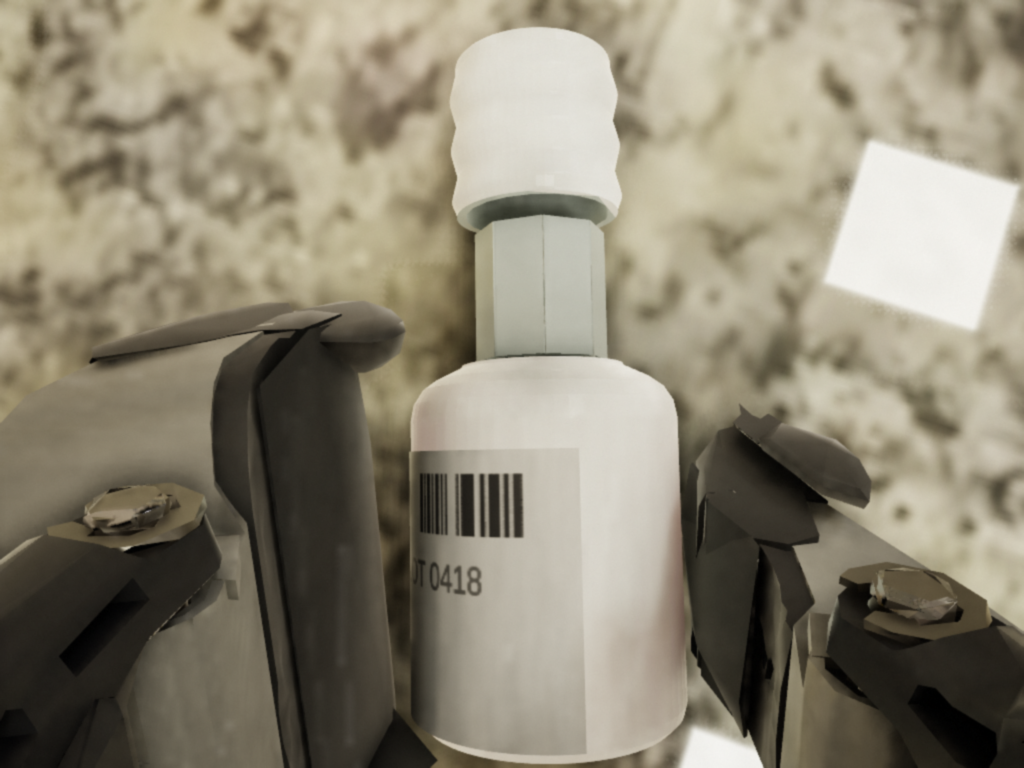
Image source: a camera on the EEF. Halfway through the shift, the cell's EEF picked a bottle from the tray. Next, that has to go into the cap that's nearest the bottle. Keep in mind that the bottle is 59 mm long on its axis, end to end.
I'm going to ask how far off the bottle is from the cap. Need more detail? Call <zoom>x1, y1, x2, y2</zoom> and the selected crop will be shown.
<zoom>270, 180, 840, 750</zoom>
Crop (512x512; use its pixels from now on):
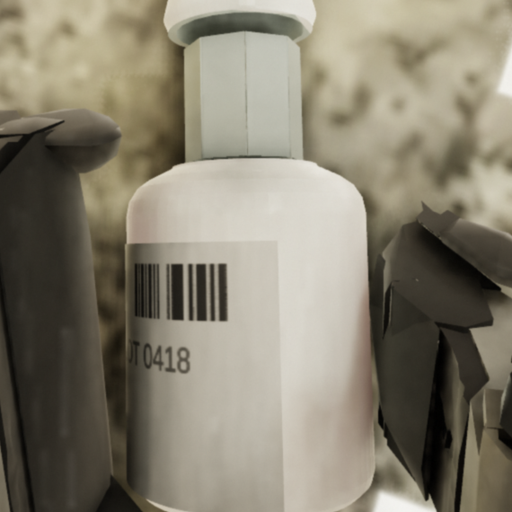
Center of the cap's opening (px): (240, 33)
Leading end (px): (241, 48)
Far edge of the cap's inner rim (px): (240, 50)
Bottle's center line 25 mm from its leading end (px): (245, 227)
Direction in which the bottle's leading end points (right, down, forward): [-0.02, -1.00, 0.09]
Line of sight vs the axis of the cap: 73.0°
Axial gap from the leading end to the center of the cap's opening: 2 mm
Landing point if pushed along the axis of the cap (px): (241, 36)
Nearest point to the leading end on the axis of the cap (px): (240, 45)

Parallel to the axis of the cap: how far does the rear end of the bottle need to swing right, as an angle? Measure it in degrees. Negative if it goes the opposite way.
0.7

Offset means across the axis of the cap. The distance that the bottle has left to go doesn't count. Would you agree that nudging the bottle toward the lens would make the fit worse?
No

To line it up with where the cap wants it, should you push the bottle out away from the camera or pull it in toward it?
Pull in
